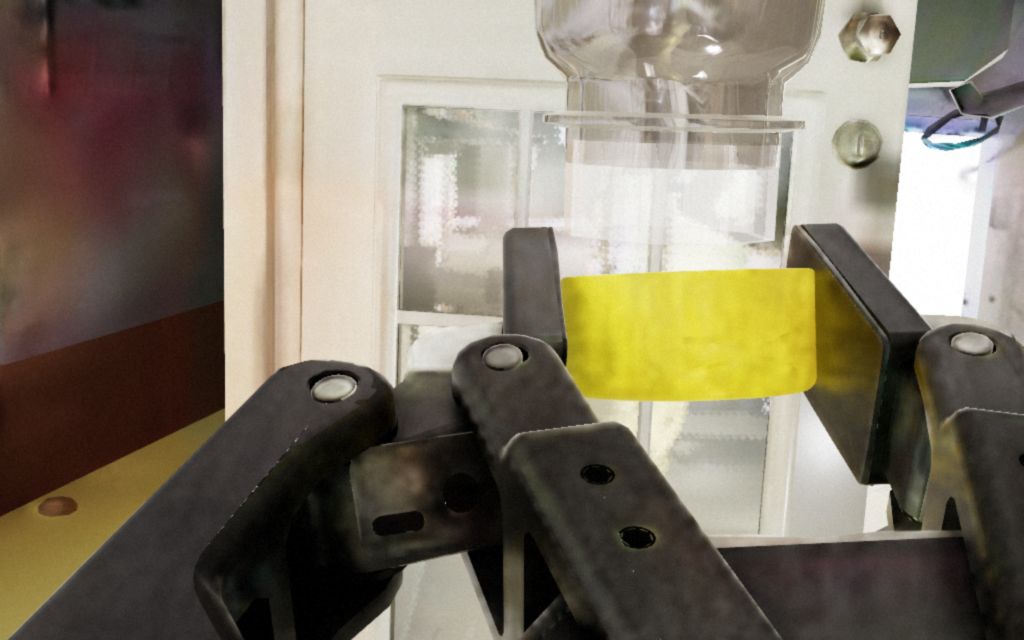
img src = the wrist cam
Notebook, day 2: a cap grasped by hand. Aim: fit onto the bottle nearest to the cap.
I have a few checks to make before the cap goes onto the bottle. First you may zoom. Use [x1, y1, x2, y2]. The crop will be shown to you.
[420, 50, 880, 510]
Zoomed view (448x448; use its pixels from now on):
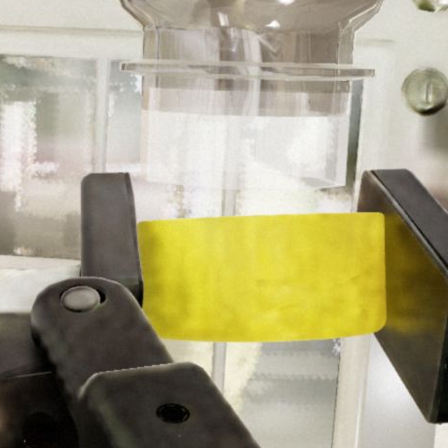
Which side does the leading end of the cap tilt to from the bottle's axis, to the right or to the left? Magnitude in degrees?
left, 5 deg
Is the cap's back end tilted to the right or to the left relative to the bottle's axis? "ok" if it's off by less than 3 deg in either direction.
right
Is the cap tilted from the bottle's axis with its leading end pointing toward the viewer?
no
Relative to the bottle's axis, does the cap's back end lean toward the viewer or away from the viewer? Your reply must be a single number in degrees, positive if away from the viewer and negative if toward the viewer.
-8
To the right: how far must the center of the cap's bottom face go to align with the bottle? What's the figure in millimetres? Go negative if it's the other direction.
-3.0
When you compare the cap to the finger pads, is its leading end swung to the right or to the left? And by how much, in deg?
left, 1 deg
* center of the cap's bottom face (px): (258, 217)
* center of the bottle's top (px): (239, 180)
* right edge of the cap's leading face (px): (384, 212)
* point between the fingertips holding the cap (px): (241, 223)
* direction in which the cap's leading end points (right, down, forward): [-0.03, -1.00, -0.02]
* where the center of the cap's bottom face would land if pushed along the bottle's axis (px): (260, 181)
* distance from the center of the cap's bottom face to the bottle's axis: 3.0 mm
